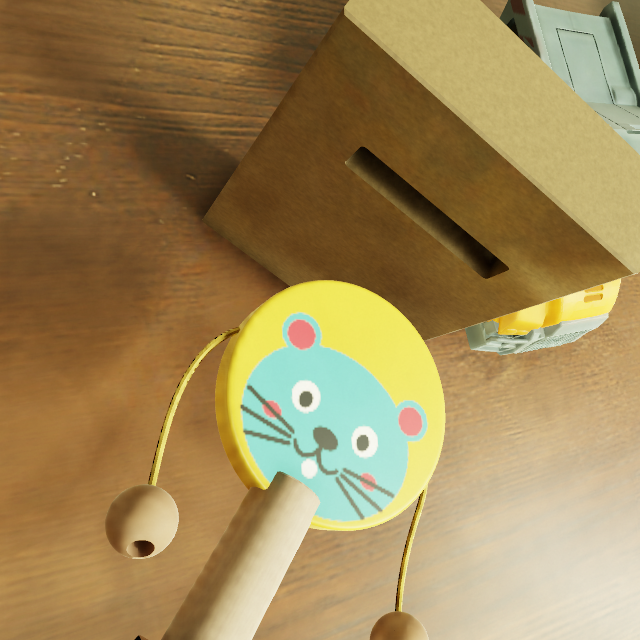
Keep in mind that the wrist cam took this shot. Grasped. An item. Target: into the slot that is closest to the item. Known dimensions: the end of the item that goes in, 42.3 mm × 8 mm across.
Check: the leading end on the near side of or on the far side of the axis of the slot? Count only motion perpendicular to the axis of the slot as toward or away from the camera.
far side

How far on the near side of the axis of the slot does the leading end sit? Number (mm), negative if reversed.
-15

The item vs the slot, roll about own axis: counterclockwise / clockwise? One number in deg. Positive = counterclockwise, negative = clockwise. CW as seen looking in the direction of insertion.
-1

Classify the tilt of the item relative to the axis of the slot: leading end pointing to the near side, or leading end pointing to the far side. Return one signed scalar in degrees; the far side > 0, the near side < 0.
+6
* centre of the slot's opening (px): (428, 216)
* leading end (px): (386, 311)
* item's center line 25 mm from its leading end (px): (339, 398)
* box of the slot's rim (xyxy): [343, 144, 511, 279]
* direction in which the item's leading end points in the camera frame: [0.45, -0.74, 0.50]

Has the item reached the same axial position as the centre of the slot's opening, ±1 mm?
no
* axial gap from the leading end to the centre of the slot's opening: 18 mm
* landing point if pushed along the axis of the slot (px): (416, 254)
